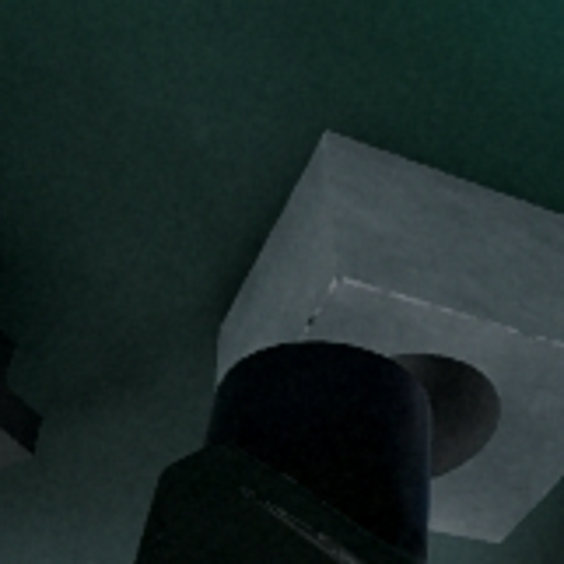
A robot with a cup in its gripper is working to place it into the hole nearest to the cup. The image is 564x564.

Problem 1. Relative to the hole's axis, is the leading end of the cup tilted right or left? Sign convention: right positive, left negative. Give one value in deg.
9

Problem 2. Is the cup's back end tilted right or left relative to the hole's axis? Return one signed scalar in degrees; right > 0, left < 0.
-9

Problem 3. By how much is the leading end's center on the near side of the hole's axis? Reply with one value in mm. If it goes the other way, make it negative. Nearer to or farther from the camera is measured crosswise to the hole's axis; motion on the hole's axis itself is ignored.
22.6

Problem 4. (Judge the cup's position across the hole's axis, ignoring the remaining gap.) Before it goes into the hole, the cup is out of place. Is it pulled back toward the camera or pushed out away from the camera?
Pulled back

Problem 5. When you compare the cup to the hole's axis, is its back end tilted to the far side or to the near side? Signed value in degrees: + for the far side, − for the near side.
4

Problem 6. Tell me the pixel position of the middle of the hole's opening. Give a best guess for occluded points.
(402, 424)

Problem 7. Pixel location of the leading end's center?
(323, 407)

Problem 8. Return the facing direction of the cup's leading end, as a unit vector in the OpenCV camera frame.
[0.04, -0.68, 0.73]

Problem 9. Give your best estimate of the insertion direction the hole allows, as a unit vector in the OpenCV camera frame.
[-0.12, -0.62, 0.78]

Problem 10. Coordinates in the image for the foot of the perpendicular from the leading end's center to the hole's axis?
(409, 477)

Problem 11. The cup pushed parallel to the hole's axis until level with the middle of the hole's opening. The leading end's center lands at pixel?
(320, 353)
